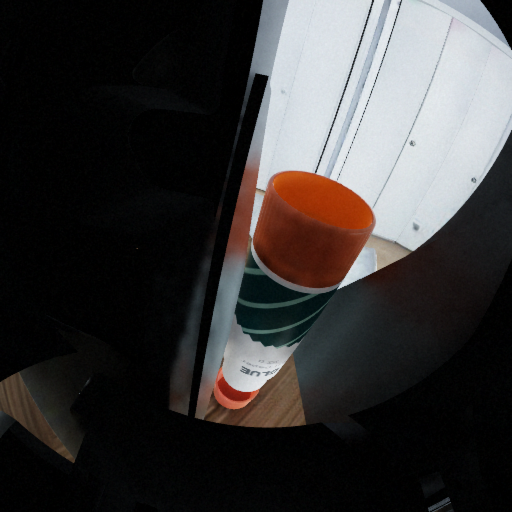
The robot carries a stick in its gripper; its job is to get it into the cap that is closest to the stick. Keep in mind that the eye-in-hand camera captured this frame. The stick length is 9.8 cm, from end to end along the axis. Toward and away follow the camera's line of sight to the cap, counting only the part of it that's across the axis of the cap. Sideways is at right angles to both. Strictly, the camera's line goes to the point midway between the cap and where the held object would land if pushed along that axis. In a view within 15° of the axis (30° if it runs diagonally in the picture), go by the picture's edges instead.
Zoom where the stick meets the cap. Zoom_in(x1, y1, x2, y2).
zoom_in(140, 260, 330, 450)
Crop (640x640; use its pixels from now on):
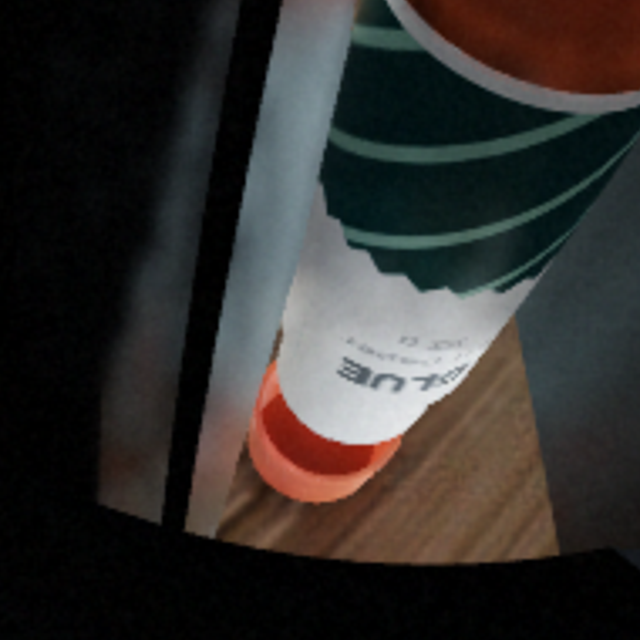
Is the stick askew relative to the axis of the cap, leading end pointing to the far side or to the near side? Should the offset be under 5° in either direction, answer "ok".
ok
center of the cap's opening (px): [330, 410]
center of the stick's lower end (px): [355, 371]
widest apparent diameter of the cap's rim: 139 px
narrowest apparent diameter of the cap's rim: 125 px
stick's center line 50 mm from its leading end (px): [443, 191]
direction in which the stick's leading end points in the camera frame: [-0.21, 0.73, 0.65]
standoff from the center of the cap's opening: 23.6 mm
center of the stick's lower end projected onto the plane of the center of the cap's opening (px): [332, 411]
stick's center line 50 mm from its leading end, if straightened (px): [437, 218]
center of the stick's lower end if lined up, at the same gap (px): [352, 370]
